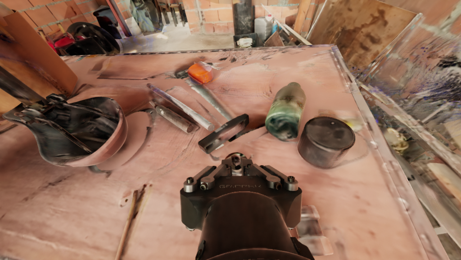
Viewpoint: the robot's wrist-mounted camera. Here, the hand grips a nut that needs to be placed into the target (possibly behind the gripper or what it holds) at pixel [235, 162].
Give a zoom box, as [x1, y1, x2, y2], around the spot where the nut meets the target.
[200, 120, 300, 220]
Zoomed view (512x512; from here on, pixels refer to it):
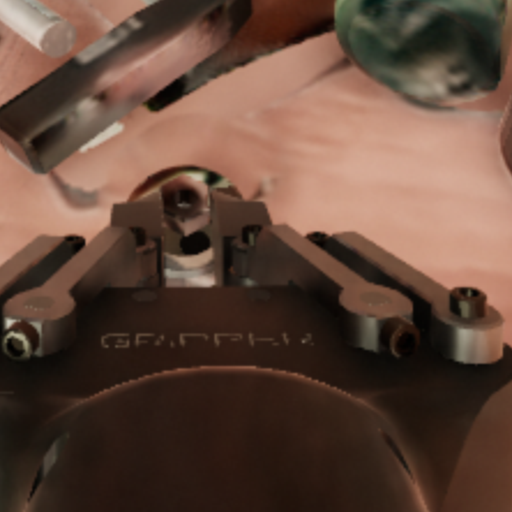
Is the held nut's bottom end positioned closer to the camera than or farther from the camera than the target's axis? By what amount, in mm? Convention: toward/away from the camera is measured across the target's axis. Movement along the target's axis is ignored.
0 mm
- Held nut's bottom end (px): (183, 213)
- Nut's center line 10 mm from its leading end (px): (184, 196)
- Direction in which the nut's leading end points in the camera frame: [0.01, 0.63, 0.77]
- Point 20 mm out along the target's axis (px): (179, 180)
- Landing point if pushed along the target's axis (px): (184, 216)
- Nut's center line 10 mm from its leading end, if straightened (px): (181, 195)
